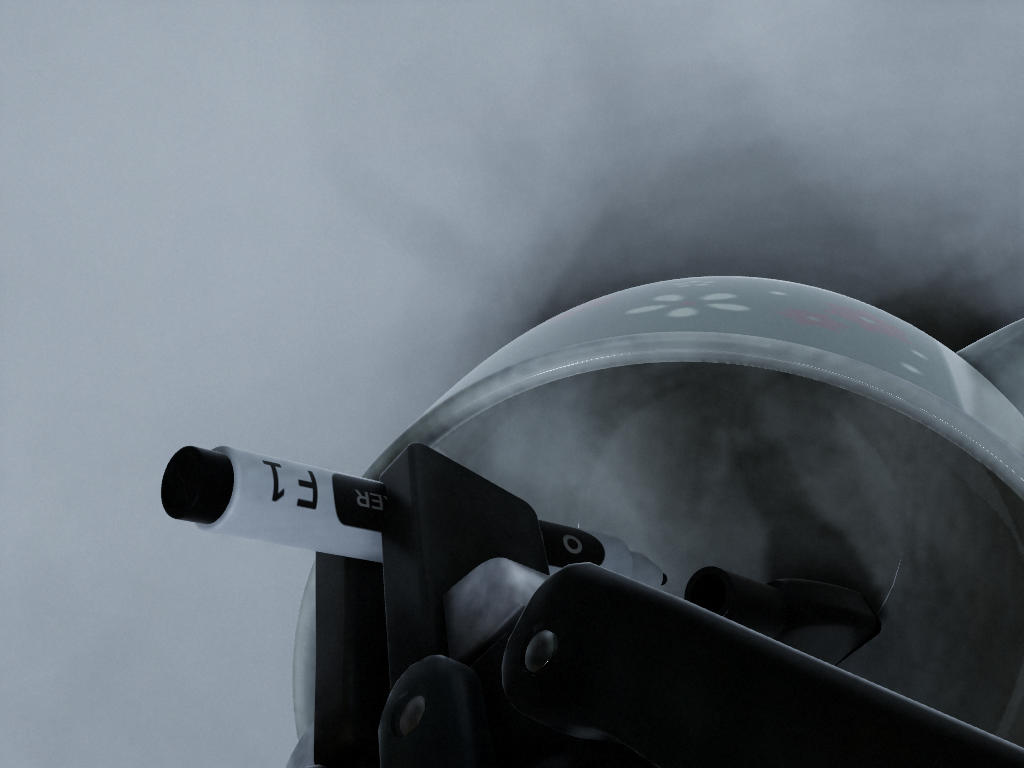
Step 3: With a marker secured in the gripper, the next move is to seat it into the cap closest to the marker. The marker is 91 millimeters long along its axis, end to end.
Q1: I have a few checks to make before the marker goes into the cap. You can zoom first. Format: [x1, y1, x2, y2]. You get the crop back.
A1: [480, 370, 780, 670]
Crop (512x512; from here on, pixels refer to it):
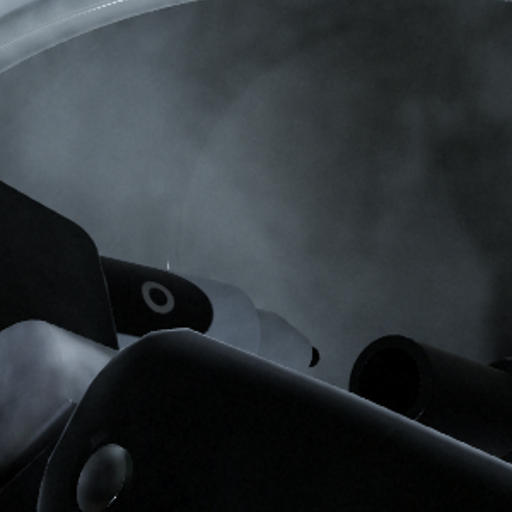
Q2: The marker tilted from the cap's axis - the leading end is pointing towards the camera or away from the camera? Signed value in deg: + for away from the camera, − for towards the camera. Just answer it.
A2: 1
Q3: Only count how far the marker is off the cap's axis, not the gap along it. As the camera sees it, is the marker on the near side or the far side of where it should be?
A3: the near side
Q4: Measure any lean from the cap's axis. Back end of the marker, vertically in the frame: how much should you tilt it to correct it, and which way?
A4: 4°, up
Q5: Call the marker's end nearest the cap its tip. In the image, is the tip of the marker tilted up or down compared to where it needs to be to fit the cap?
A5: up
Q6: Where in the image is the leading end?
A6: (320, 359)
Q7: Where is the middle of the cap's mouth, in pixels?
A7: (388, 383)
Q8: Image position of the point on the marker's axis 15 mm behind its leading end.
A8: (222, 339)
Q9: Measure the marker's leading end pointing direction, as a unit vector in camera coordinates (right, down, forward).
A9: [0.68, 0.23, 0.70]
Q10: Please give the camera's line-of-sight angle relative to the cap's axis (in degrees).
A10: 35 deg
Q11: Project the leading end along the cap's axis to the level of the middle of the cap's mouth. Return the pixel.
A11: (408, 388)
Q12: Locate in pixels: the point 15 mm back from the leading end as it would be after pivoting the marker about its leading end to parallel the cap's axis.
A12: (222, 327)
